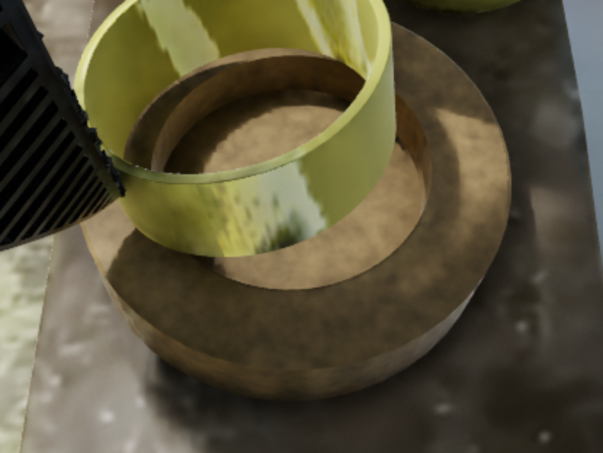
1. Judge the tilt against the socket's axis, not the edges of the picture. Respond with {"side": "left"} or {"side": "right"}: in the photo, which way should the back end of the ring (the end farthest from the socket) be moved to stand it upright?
{"side": "right"}

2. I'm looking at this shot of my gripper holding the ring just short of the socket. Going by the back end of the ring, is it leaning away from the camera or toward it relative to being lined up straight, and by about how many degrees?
Away from the camera, 7°

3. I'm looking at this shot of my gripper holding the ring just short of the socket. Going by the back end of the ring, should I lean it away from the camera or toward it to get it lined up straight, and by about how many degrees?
Toward the camera, 7°

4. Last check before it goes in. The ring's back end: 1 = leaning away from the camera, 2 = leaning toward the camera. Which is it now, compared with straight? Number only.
1

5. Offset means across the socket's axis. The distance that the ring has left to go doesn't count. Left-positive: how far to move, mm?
-7.5 mm

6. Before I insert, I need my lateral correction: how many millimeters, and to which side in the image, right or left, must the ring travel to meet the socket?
7.5 mm, right

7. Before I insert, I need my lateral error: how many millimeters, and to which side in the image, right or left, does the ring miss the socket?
7.5 mm, left
